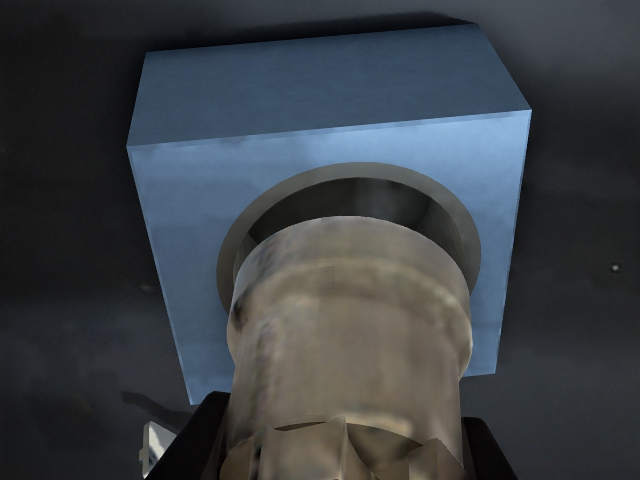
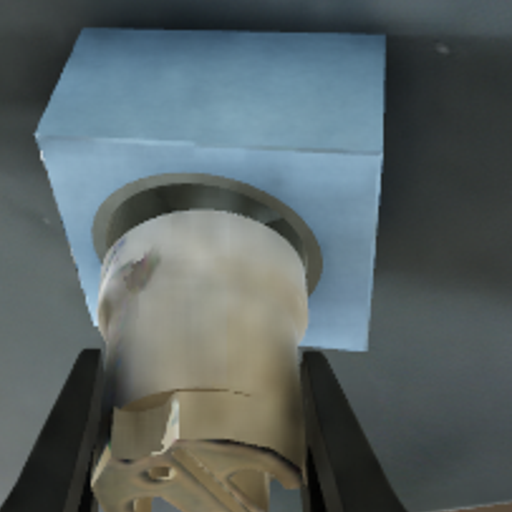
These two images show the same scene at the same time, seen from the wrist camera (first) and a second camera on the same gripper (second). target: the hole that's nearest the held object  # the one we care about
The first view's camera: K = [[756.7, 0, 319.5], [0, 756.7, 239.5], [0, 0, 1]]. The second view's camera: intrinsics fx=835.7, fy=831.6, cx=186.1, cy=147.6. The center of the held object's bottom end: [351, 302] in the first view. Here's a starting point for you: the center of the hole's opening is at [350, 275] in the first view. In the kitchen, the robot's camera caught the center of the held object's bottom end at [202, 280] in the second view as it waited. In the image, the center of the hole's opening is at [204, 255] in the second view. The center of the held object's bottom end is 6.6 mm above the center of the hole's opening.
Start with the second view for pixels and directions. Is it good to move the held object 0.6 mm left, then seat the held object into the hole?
No. Swing the held object's tail end 8.8° left and 5.1° to the far side, pivoting on its leading end. Then make that move, and slide it straight in.
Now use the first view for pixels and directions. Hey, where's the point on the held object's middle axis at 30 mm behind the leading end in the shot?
[341, 453]
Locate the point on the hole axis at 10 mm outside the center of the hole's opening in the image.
[357, 314]
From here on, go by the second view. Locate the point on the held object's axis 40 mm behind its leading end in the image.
[201, 468]
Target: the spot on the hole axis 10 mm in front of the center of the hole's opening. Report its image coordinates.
[196, 294]
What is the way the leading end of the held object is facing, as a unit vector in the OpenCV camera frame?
[0.02, -0.65, 0.76]
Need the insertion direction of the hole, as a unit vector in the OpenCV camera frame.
[0.18, -0.69, 0.70]
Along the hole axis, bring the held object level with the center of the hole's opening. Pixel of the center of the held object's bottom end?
[207, 254]
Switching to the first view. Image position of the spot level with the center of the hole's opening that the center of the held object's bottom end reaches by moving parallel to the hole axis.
[346, 277]
